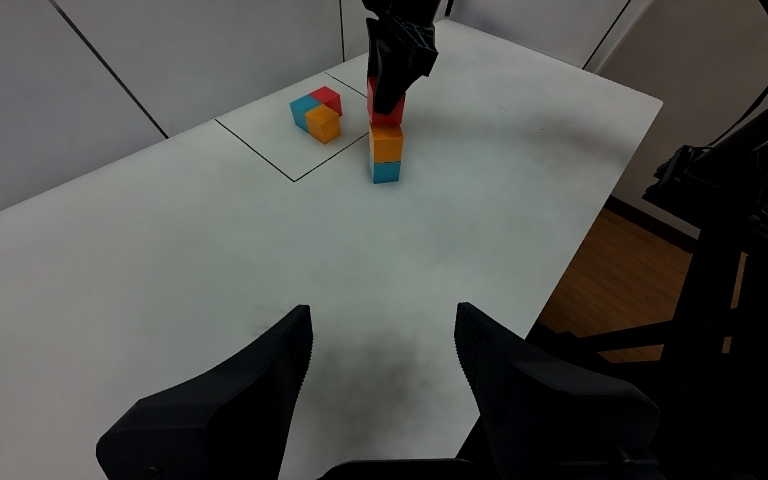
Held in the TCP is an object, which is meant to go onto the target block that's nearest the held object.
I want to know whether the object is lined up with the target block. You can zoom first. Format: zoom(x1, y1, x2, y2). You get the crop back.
zoom(330, 70, 430, 170)
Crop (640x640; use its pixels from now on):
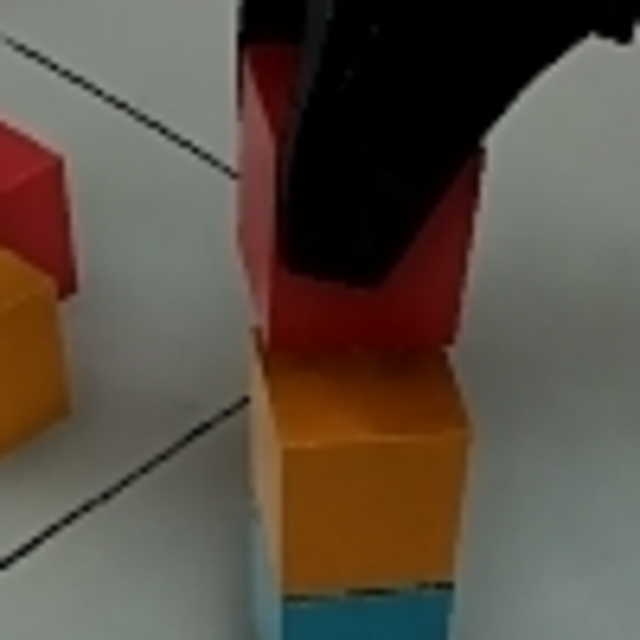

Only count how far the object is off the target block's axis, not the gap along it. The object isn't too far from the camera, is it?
Yes, it is.

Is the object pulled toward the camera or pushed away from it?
pushed

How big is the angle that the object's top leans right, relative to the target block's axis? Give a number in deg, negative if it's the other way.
2

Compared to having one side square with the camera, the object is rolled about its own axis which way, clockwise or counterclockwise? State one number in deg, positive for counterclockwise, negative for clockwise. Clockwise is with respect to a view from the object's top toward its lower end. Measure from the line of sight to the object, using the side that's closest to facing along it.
14

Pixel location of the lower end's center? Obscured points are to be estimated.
(344, 294)

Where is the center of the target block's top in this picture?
(359, 375)

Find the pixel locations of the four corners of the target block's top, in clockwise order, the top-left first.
(249, 322), (433, 309), (474, 430), (279, 446)

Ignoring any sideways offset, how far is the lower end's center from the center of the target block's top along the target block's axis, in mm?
3.6 mm

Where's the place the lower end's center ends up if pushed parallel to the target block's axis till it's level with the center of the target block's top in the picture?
(343, 310)
